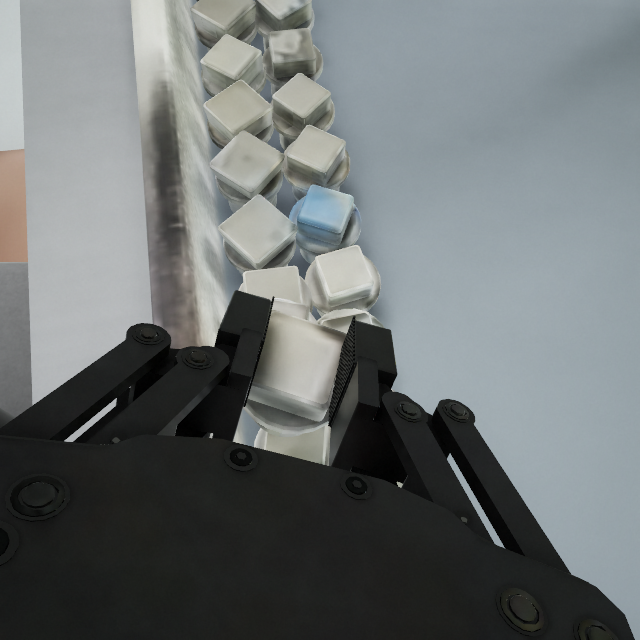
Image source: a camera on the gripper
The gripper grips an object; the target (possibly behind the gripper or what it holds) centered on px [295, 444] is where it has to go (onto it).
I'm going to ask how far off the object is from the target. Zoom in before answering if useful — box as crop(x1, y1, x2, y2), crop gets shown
crop(230, 320, 420, 510)
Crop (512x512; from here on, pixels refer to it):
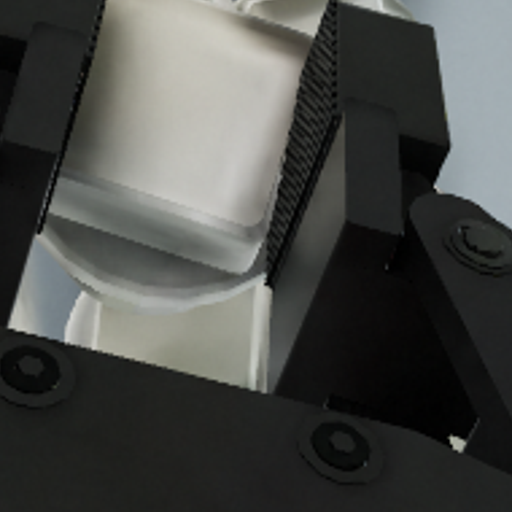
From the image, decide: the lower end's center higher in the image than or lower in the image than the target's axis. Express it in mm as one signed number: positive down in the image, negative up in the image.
-4.8
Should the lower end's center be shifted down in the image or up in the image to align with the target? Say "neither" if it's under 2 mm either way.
down
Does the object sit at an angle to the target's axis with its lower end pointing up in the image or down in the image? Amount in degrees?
down, 4.7 deg
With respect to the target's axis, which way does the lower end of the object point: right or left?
left
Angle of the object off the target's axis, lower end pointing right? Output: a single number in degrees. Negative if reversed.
-7.4
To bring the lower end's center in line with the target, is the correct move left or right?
right
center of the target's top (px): (176, 334)
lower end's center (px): (149, 220)
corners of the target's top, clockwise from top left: (103, 248), (264, 260), (253, 424), (85, 412)
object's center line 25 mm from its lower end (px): (179, 115)
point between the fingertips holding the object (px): (202, 26)
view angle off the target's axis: 11.9 deg
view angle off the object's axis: 21.1 deg
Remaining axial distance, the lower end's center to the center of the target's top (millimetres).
Hard to tell from nearly end-on: probably 23 to 42 mm. A side view would settle it.
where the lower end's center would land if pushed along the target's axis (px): (156, 291)
